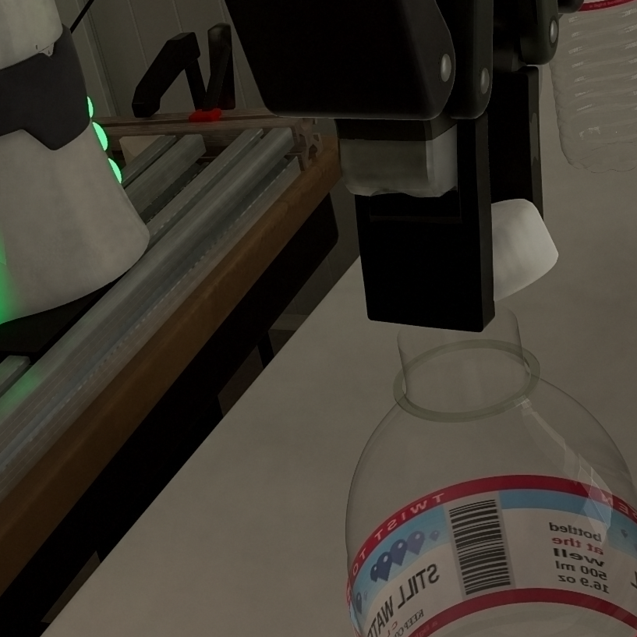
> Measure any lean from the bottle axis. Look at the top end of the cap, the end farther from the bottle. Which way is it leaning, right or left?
Left

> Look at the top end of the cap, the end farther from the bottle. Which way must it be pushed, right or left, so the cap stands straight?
Right

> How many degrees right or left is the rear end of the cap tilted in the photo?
13° left.

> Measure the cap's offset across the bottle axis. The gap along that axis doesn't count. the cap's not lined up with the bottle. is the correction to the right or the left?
to the left

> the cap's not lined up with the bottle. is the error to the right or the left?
to the right

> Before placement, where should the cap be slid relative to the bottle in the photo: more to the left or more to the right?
It should be slid more to the left.

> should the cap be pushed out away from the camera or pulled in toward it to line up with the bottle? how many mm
pulled in toward the camera, 3.7 mm

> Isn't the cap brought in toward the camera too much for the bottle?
No

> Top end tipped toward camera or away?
away

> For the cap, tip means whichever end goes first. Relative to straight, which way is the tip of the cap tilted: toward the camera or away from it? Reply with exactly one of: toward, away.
toward
